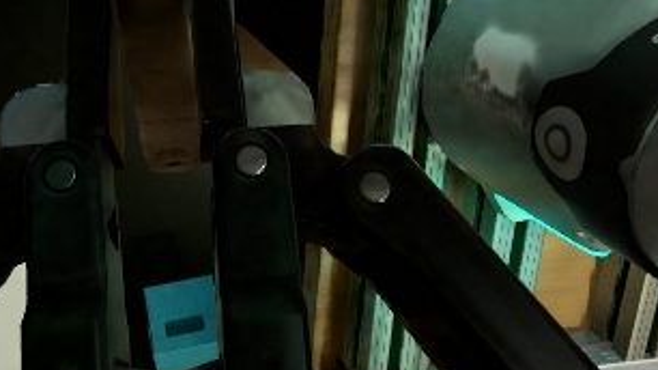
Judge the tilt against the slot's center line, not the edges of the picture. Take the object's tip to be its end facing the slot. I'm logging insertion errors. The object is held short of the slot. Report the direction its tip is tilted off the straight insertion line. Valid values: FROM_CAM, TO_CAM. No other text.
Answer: FROM_CAM

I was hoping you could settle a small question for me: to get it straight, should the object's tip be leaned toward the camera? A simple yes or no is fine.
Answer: Yes

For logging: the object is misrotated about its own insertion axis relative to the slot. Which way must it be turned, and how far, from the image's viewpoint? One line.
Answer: counterclockwise 7 degrees
